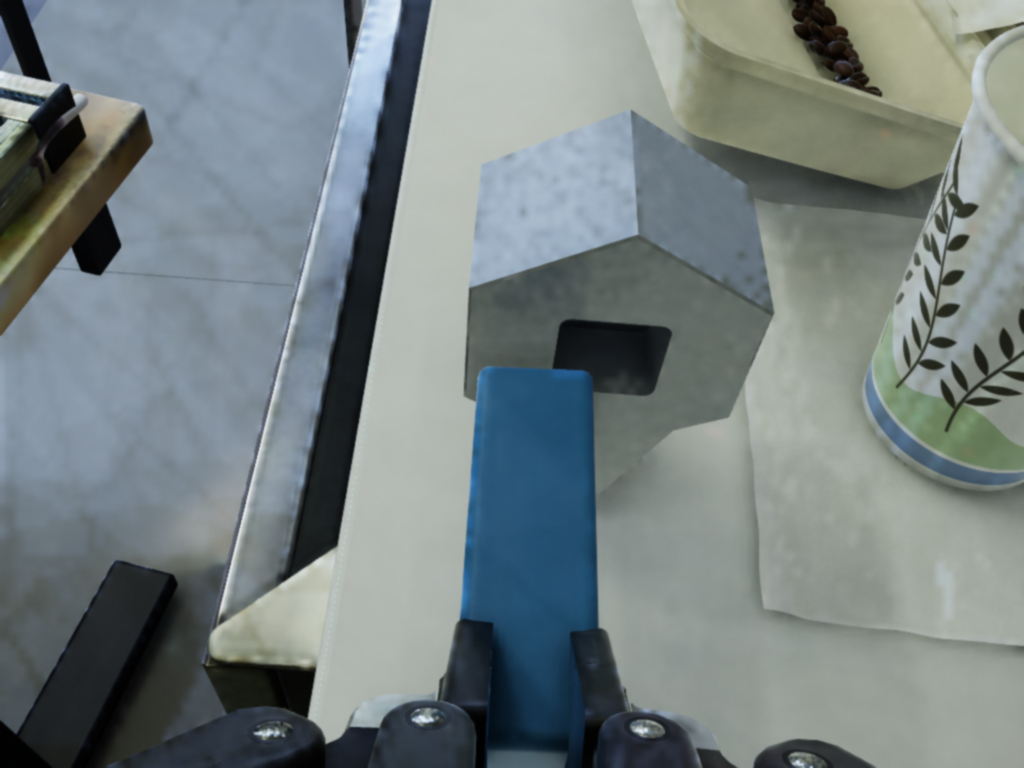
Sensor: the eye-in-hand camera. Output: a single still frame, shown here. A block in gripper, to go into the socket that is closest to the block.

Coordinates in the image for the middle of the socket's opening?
[608, 359]
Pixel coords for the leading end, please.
[533, 398]
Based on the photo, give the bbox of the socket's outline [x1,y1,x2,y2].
[549, 318, 674, 396]
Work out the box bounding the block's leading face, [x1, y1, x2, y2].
[479, 361, 592, 431]
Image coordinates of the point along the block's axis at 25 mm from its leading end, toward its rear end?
[531, 497]
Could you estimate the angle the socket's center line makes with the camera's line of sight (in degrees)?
50.0
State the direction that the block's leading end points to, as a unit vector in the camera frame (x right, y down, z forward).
[0.04, -0.78, 0.62]
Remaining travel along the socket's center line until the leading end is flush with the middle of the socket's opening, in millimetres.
15.5 mm
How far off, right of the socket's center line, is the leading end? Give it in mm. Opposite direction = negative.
-16.8
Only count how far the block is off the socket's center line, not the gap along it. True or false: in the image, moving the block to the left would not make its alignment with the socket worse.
False
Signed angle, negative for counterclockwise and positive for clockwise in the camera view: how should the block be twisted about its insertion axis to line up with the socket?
2.9°
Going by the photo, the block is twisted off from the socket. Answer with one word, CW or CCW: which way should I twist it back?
CW
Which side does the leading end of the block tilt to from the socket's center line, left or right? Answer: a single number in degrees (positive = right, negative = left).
-0.4
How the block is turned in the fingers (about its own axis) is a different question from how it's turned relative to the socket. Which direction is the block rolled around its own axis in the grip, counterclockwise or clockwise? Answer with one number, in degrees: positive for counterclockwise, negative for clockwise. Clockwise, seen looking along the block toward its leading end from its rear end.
0.9
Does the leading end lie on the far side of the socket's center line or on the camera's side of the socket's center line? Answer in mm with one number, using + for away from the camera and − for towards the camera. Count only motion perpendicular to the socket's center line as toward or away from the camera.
-5.1
